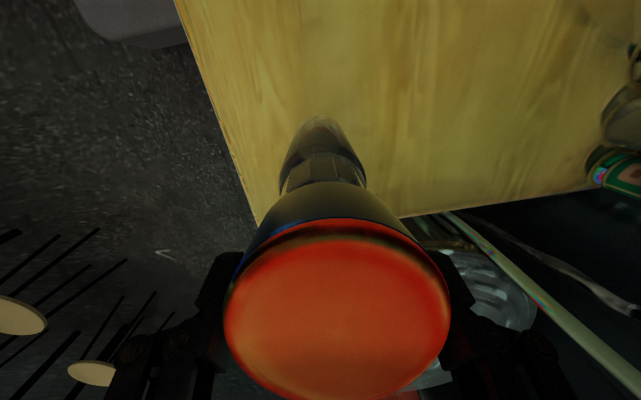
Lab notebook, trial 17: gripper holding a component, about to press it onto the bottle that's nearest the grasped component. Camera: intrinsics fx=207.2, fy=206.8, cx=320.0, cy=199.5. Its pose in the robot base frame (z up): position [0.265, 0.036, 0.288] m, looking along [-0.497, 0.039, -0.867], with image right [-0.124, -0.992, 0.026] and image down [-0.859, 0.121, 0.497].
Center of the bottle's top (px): (324, 220)
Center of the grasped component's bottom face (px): (328, 249)
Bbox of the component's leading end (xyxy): [258, 180, 399, 306]
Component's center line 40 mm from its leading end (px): (337, 330)
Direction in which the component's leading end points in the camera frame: [-0.02, -0.30, 0.95]
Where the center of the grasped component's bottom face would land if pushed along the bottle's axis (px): (325, 213)
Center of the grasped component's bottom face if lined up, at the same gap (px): (327, 257)

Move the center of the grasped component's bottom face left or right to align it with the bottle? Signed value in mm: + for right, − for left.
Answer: -0.8

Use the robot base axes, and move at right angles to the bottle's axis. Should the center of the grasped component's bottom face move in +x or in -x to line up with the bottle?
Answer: -x

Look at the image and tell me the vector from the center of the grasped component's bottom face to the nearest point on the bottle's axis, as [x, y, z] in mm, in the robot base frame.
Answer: [-4.5, 1.0, 0.0]

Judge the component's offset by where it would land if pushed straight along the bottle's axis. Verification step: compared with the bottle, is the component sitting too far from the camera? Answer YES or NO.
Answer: NO

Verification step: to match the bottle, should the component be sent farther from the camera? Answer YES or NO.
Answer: YES

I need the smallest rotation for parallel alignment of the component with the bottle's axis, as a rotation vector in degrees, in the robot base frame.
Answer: [-1, -12, 0]

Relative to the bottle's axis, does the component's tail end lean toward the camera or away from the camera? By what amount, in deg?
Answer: Toward, 12°

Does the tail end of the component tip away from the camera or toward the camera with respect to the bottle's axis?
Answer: Toward

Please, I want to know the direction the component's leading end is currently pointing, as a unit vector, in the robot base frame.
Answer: [-0.21, 0.02, -0.98]

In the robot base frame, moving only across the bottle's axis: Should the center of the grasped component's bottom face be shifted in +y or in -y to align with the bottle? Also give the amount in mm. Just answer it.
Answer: +y, 1.0 mm
